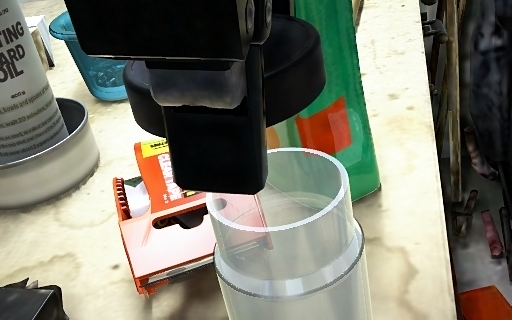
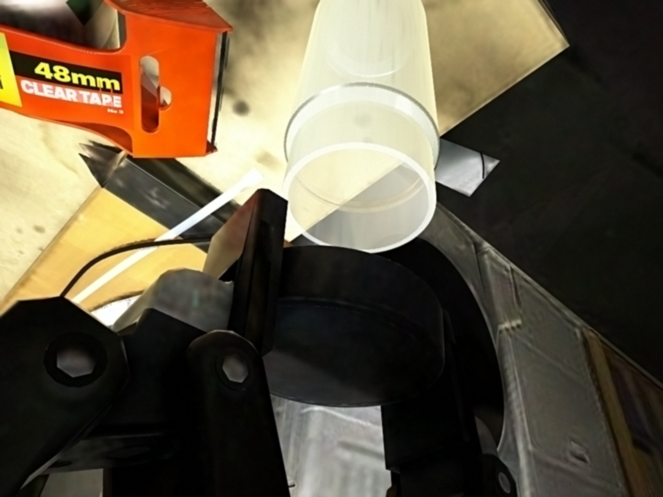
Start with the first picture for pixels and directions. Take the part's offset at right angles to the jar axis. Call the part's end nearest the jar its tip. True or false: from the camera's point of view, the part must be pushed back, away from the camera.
False

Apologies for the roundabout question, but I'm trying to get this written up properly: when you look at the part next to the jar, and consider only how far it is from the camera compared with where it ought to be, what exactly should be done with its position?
Move it closer to the camera

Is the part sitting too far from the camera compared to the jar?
Yes

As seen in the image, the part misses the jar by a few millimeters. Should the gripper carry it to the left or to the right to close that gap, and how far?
To the right, 7.4 mm
